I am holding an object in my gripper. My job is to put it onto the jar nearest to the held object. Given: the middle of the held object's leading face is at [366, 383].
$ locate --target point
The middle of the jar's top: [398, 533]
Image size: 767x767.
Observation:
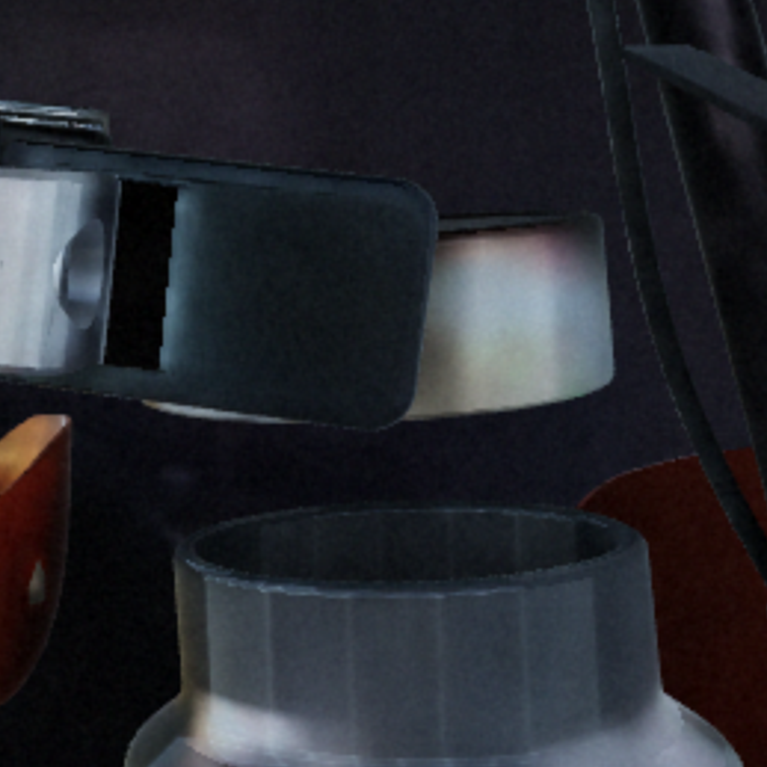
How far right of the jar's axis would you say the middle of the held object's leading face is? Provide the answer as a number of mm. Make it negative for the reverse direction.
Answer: -2.0

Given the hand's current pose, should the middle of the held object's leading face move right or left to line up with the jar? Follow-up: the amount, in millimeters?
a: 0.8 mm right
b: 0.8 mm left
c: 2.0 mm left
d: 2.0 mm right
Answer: d

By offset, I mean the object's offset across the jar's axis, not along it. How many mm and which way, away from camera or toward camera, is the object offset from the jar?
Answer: 4.3 mm away from the camera.

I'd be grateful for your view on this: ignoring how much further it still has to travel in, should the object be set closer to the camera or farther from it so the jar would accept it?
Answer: closer

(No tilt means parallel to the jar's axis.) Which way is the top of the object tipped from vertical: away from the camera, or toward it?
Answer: toward

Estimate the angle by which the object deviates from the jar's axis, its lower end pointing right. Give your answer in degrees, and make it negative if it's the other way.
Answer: 0

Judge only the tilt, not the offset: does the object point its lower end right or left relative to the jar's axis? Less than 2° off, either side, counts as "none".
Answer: none

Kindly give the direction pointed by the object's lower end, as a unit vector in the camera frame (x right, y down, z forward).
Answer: [0.08, 1.00, -0.01]

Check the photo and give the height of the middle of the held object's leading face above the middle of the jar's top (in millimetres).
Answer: 15.0 mm

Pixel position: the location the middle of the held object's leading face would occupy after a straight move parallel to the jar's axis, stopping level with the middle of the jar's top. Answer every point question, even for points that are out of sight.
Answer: [378, 526]
